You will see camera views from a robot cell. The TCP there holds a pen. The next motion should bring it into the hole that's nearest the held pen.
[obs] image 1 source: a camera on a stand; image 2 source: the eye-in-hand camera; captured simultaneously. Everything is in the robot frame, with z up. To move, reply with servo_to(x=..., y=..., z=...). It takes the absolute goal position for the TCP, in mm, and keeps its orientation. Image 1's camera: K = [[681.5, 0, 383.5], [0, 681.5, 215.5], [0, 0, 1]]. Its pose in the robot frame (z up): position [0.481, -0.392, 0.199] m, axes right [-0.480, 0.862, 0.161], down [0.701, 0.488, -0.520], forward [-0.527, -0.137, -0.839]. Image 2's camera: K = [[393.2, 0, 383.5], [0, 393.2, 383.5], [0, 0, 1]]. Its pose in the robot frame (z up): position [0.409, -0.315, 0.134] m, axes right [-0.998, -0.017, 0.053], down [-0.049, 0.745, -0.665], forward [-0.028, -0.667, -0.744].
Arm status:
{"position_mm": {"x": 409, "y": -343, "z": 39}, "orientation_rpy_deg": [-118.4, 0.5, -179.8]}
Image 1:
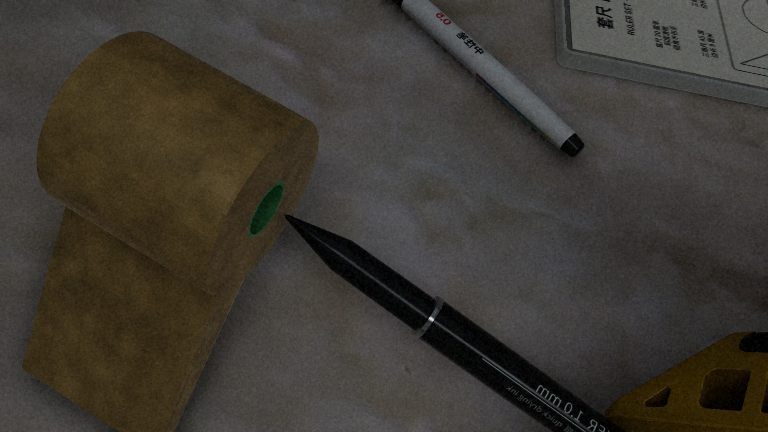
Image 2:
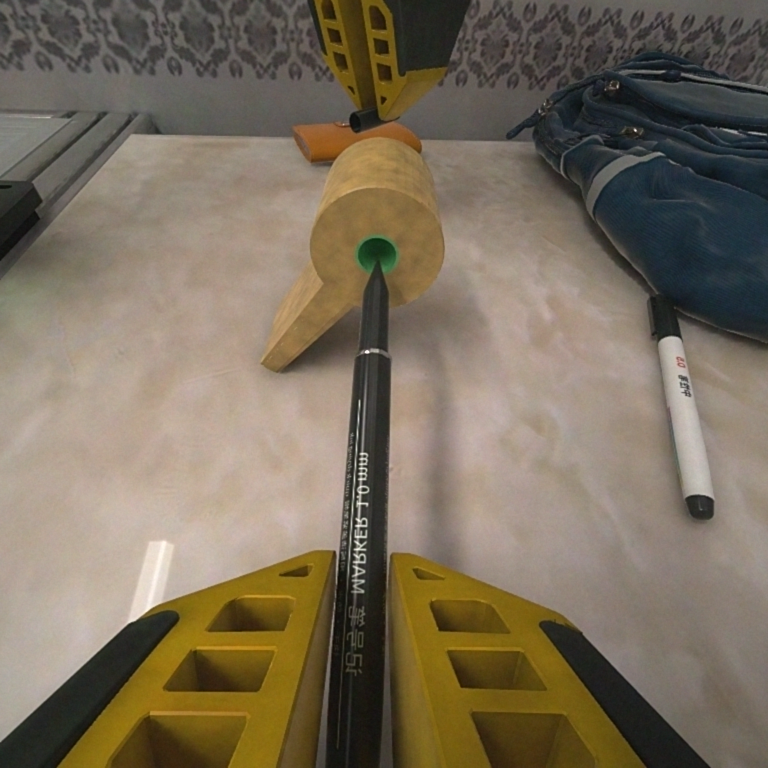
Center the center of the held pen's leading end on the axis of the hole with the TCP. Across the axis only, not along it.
servo_to(x=409, y=-343, z=37)
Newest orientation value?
[-118.4, 0.5, -179.8]
